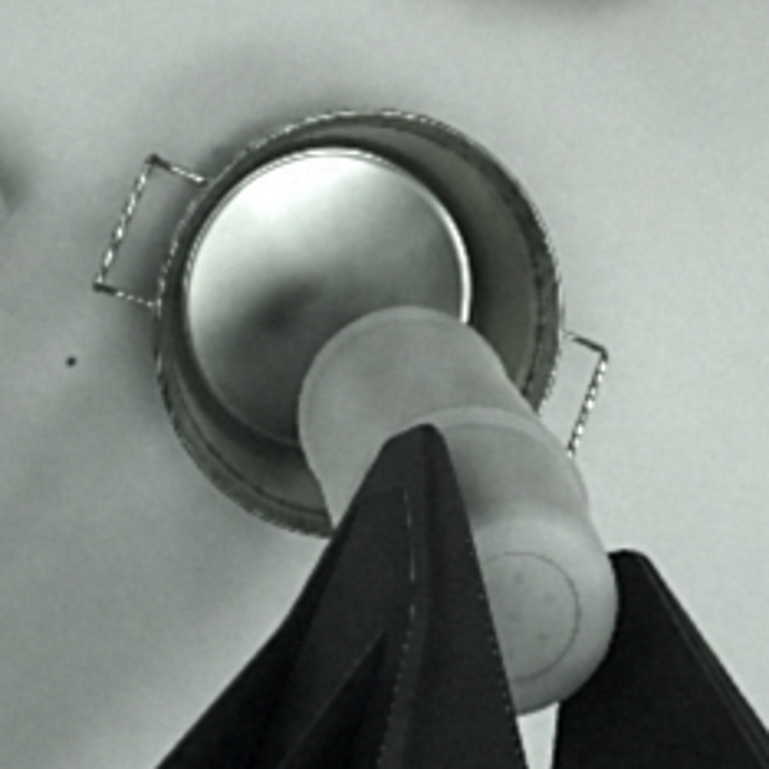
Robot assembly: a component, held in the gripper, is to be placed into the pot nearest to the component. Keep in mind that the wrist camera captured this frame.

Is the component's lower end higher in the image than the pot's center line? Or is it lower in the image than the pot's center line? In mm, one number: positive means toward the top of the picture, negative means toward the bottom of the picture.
-16.1

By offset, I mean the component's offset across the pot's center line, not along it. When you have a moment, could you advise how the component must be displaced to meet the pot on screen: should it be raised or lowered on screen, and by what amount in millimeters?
Raised, 16.1 mm
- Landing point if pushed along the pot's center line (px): (381, 392)

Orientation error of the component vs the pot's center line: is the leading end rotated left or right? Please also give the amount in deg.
9° right

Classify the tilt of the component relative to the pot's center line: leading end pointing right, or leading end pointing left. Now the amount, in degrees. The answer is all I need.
9° right
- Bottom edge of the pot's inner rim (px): (373, 533)
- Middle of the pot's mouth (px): (373, 321)
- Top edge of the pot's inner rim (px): (372, 114)
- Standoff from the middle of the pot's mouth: 16.1 mm
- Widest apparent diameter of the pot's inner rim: 422 px
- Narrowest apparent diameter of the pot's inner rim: 393 px
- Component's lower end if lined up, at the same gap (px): (396, 334)

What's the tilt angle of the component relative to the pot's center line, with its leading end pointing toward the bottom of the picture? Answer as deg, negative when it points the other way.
-5
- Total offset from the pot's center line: 16.3 mm
